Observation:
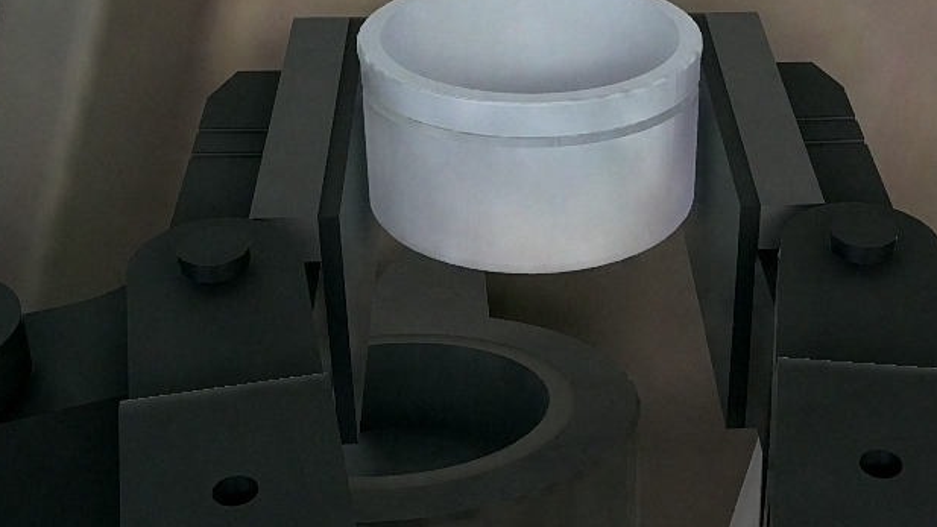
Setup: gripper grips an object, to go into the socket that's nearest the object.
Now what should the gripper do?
Swing the object's rear end 10 deg to the far side, pivoting on its leading end. Shift the object 14.4 mm left and 3.4 mm to the far side. Then guide it straight in.

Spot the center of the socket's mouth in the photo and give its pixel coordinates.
(389, 403)

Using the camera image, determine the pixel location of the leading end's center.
(532, 199)

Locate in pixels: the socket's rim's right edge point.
(549, 395)

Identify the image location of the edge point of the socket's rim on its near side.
(384, 476)

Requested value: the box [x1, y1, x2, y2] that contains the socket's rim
[224, 342, 550, 476]

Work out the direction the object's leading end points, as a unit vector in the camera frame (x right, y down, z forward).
[-0.03, 0.89, 0.46]

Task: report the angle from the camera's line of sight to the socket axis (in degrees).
66 deg

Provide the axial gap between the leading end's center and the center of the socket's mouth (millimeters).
21.6 mm

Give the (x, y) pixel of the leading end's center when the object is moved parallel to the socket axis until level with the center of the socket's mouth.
(537, 410)

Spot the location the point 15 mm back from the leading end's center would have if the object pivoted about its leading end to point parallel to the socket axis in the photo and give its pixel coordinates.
(529, 42)
